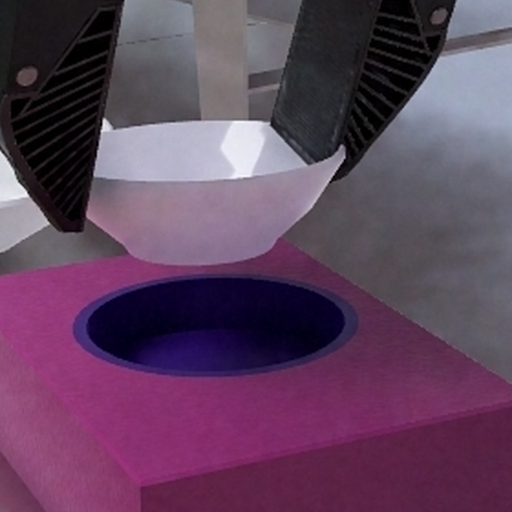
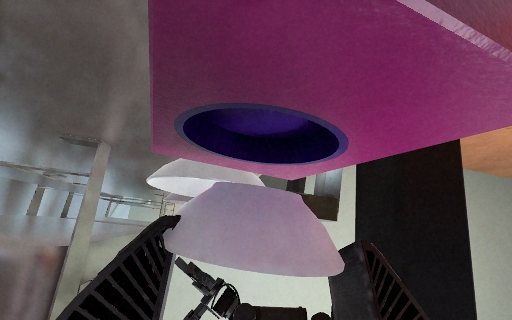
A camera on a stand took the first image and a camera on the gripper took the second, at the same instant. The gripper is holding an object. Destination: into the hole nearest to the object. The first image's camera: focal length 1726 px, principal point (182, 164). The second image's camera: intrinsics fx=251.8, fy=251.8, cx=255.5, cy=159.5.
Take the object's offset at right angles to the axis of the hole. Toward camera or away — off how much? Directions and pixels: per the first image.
1.2 mm away from the camera.
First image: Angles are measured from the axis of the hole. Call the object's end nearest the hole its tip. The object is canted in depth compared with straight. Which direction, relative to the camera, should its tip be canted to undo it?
Away from the camera
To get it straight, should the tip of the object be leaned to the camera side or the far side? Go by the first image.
Lean it 3° to the far side.
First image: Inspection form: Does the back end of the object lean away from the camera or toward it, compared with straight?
The back end leans 3° away from the camera.
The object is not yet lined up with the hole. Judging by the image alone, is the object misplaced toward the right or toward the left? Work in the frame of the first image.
Toward the left
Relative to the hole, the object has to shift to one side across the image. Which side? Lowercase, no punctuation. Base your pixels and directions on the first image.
right
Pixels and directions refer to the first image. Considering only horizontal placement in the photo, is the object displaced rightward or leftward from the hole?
It's displaced leftward.
